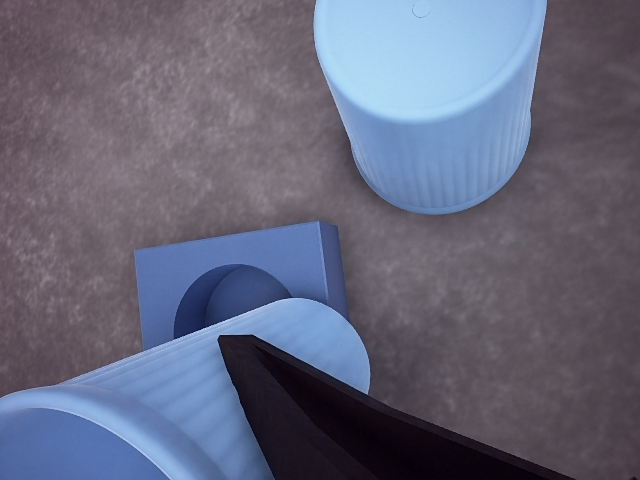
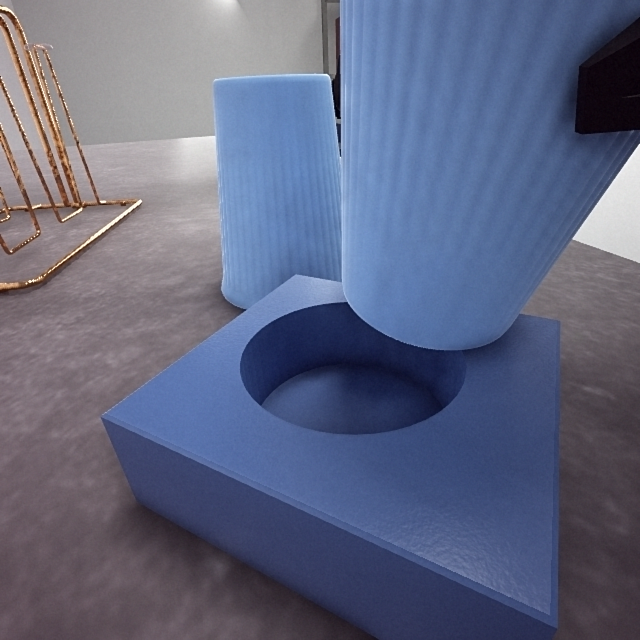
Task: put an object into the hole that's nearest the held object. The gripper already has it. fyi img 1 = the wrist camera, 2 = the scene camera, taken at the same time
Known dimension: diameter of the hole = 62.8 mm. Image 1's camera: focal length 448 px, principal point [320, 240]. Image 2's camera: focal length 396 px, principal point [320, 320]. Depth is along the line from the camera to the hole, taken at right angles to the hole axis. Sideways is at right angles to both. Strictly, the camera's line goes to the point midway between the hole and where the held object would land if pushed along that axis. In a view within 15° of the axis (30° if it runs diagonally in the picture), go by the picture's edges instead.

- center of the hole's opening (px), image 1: [236, 336]
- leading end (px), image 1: [304, 362]
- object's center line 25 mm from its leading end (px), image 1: [276, 392]
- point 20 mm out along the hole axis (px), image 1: [212, 344]
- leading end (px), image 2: [424, 293]
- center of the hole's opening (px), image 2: [350, 352]
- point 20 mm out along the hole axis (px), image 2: [350, 289]
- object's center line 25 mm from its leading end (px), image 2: [445, 223]
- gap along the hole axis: 6.4 mm
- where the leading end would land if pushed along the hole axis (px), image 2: [423, 310]
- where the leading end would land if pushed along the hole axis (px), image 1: [309, 359]
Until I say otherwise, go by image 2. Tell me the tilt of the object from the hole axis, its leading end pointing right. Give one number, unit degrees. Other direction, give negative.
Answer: -8
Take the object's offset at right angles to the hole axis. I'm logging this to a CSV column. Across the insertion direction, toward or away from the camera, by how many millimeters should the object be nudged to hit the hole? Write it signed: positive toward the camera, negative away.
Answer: 27.2
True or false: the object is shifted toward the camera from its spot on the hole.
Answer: False
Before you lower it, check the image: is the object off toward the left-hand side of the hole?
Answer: No
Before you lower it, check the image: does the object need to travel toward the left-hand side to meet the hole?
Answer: Yes
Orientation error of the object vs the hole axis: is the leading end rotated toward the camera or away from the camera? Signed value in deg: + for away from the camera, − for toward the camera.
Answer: 10
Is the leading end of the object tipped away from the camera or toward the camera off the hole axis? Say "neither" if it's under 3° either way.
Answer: away
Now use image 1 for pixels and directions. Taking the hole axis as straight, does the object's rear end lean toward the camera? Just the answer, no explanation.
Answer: no
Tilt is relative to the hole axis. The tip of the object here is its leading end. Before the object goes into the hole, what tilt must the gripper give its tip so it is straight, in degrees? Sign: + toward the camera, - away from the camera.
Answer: -10°
